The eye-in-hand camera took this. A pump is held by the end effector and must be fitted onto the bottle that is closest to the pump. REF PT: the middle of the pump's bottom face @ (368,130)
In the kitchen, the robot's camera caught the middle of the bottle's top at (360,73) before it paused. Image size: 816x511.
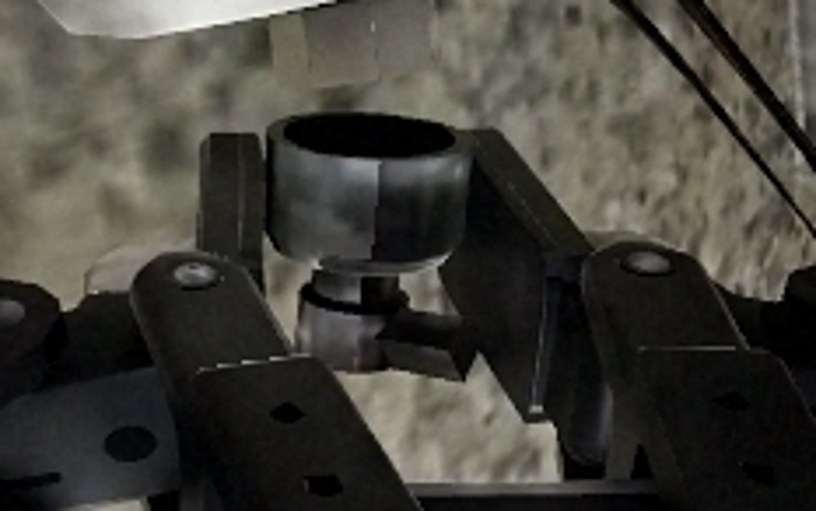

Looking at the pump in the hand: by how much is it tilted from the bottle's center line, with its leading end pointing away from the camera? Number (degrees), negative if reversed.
-7
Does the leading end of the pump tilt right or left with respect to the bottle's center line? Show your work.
Leading end at (368,130)
30 mm back along its center line: (348,349)
If it were straight, that would be at (400,359)
The difference has a component of 50.2 px left
At about 7.73 px/mm, that's 50.2 / 7.73 = 6.5 mm
Its rear end leans asin(6.5 / 30) = 13° that way, so its leading end points right
=> Right
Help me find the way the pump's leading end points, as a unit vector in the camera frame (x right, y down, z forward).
[0.04, -0.93, -0.36]
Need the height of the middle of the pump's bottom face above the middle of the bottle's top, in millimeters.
7.6 mm
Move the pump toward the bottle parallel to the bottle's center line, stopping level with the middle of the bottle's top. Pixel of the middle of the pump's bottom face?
(360,69)
